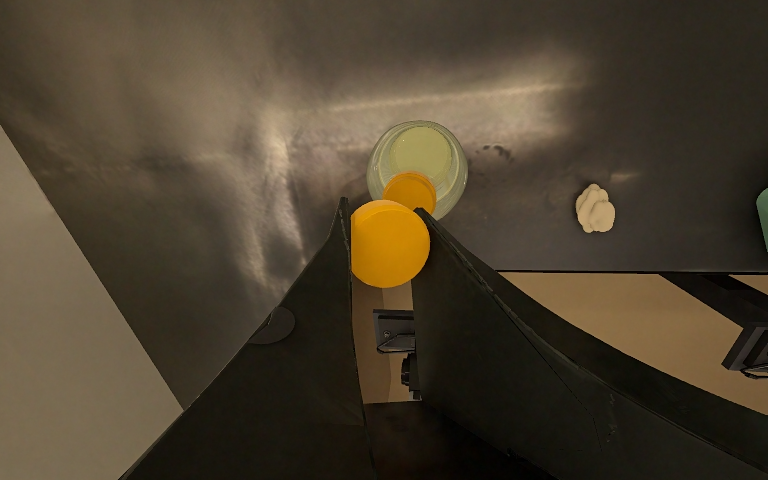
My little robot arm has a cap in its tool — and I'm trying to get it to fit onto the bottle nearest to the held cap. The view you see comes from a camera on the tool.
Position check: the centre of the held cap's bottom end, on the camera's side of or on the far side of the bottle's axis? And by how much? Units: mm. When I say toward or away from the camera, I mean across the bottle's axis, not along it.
Far side, 6.9 mm
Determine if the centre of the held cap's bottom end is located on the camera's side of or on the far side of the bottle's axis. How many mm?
Far side, 6.9 mm
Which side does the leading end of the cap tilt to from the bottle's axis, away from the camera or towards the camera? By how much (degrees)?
Away, 14 degrees
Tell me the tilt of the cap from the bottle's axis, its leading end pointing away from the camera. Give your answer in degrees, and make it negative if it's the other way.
+14
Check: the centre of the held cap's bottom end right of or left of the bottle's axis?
Left
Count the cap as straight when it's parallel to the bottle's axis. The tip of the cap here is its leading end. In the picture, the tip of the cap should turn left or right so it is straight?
right
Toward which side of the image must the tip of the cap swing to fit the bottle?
Right
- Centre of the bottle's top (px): [407, 204]
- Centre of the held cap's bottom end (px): [381, 238]
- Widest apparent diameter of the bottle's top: 50 px
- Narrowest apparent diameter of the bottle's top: 48 px
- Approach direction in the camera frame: [0.16, -0.41, 0.90]
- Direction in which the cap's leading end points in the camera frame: [-0.20, -0.28, 0.94]
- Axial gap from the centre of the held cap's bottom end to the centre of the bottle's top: 36.1 mm
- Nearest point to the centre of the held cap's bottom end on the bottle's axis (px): [401, 228]
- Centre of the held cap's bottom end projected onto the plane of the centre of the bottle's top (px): [392, 211]
